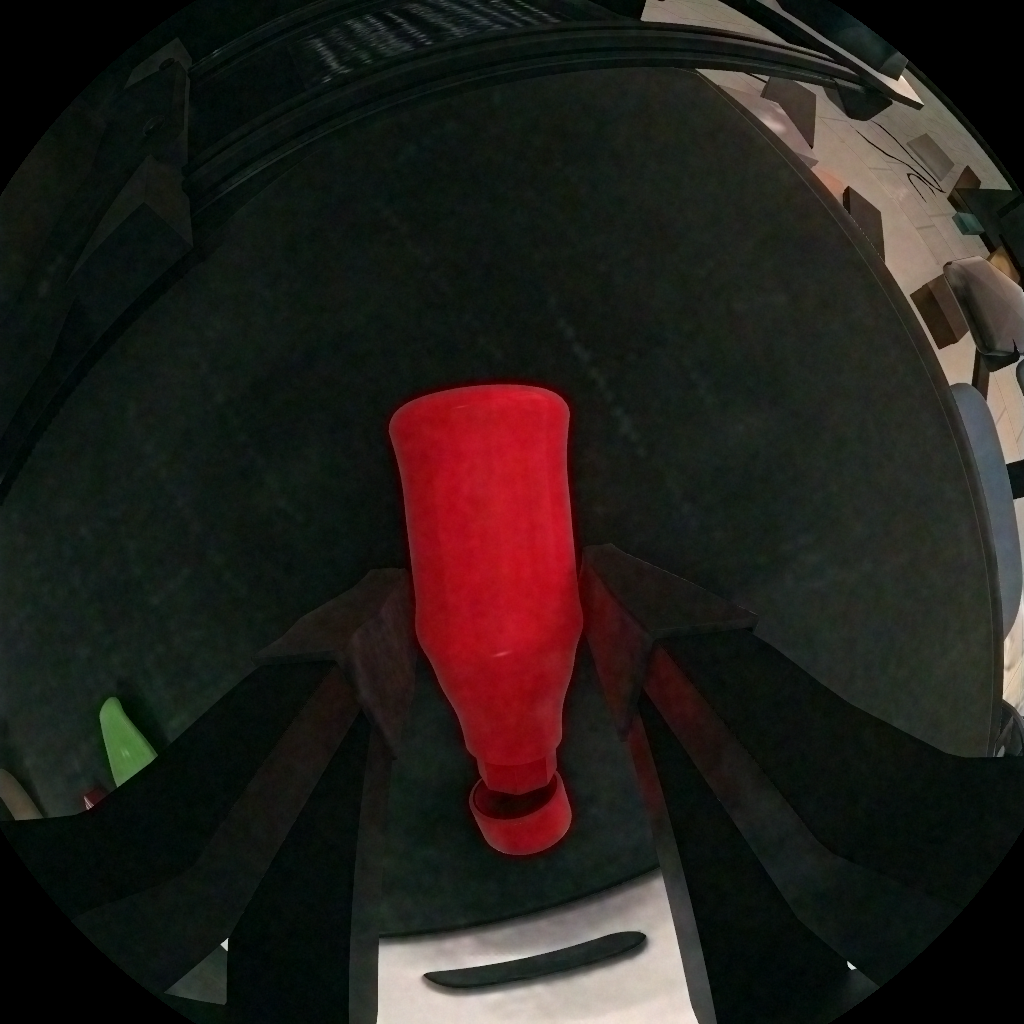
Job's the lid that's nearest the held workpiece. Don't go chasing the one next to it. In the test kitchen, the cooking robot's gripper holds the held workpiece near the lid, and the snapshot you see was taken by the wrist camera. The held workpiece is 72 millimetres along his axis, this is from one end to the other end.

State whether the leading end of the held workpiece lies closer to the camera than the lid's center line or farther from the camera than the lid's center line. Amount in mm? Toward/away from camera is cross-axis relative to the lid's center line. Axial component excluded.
Closer, 0.5 mm

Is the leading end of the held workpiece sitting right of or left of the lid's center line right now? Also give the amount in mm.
Right, 2.0 mm
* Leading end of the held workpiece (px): [517, 770]
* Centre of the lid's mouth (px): [514, 789]
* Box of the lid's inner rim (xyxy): [475, 764, 554, 817]
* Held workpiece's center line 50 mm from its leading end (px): [490, 529]
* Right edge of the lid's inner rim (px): [553, 776]
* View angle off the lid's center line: 49 degrees
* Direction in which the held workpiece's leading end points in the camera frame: [0.10, 0.99, 0.06]
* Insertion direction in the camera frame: [0.25, 0.97, 0.07]
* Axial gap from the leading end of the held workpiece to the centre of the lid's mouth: 5.2 mm
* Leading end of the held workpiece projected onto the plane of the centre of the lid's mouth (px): [524, 787]
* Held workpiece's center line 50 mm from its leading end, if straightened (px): [445, 537]
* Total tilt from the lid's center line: 9 degrees
